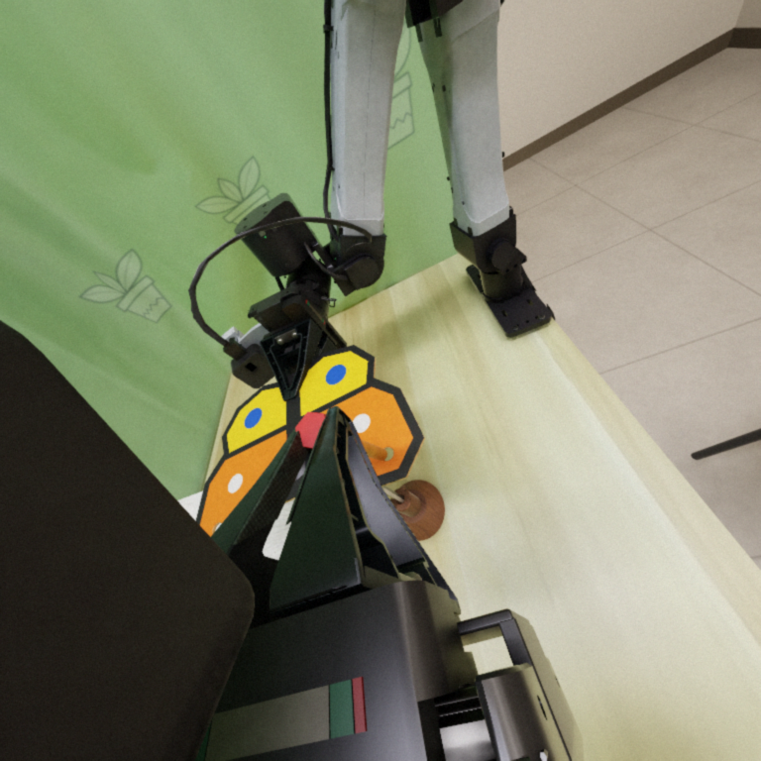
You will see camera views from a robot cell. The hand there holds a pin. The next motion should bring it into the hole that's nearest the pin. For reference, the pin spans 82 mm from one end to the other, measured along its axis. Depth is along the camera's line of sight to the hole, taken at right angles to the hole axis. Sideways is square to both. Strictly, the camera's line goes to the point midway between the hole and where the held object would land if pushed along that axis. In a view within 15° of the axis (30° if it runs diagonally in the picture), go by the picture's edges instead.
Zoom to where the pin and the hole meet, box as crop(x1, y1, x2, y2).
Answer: crop(320, 390, 420, 490)
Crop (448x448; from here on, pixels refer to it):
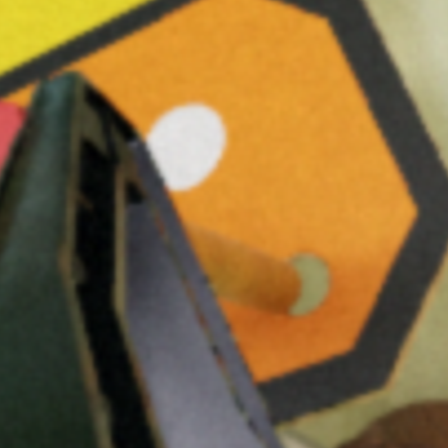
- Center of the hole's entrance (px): (299, 283)
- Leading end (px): (280, 288)
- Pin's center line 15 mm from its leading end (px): (240, 274)
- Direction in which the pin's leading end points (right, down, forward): [0.37, 0.36, 0.86]
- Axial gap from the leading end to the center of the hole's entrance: 3.8 mm
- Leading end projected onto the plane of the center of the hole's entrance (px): (290, 296)
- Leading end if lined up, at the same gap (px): (289, 275)

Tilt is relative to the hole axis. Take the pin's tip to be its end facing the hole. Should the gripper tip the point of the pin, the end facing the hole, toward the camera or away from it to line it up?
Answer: Toward the camera

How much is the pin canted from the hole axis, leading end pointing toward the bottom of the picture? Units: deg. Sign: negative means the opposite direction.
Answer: -6.8

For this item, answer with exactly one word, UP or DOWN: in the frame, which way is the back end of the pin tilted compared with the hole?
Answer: DOWN

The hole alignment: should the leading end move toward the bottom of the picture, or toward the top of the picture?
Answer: Up
